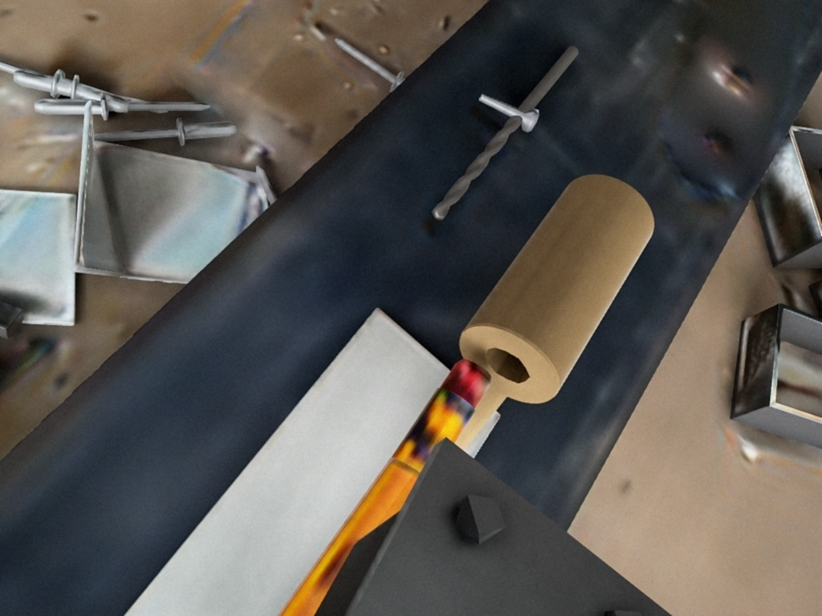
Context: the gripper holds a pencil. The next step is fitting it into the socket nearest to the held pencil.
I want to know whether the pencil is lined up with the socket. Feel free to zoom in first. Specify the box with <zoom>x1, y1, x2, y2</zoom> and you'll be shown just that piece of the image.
<zoom>360, 290, 580, 510</zoom>
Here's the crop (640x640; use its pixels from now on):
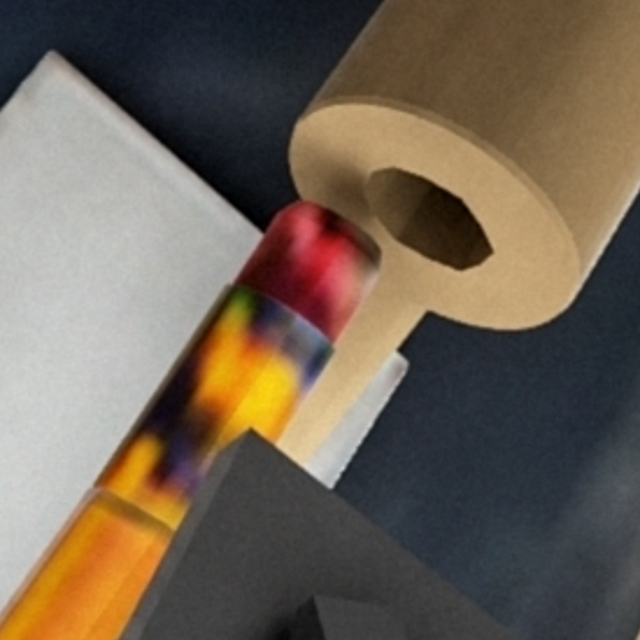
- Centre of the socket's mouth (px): [427, 219]
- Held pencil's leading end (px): [342, 227]
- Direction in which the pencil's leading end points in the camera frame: [0.57, -0.77, 0.30]
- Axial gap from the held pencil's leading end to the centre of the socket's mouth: 3 mm
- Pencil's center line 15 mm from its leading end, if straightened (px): [222, 402]
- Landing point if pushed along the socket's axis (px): [365, 192]
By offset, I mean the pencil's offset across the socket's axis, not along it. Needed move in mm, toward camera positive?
2 mm
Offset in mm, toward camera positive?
-2 mm
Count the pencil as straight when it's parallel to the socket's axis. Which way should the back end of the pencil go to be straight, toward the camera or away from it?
Toward the camera, by 13°.
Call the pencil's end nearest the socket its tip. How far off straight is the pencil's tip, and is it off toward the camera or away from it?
13°, toward the camera
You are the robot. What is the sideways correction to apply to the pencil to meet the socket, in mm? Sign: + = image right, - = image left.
+4 mm
